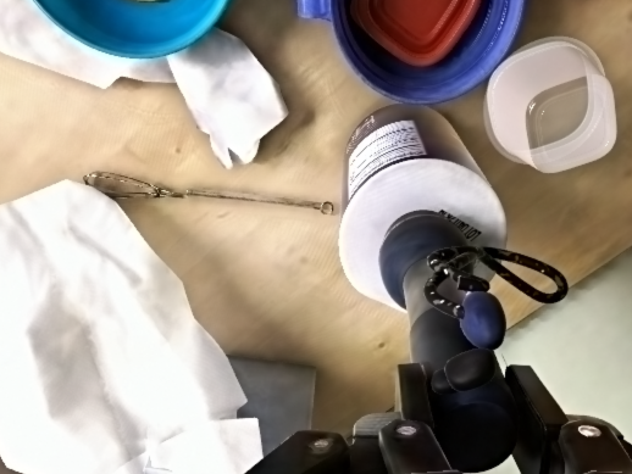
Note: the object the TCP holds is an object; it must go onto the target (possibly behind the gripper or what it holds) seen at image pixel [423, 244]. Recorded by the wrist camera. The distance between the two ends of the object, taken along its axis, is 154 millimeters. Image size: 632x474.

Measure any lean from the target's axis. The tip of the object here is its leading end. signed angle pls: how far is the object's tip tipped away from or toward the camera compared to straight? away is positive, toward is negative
+5°
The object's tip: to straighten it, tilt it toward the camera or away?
Toward, by 5°.
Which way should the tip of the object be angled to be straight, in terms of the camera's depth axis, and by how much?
Toward the camera, 5°
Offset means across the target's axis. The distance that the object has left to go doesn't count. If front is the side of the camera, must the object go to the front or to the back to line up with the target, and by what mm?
To the back, 1.0 mm.
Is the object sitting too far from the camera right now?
No
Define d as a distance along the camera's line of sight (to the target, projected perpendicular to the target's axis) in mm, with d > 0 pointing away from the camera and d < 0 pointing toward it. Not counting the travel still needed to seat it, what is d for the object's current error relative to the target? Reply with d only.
-1.0
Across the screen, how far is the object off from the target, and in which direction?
1.4 mm to the left
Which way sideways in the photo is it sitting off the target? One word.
left
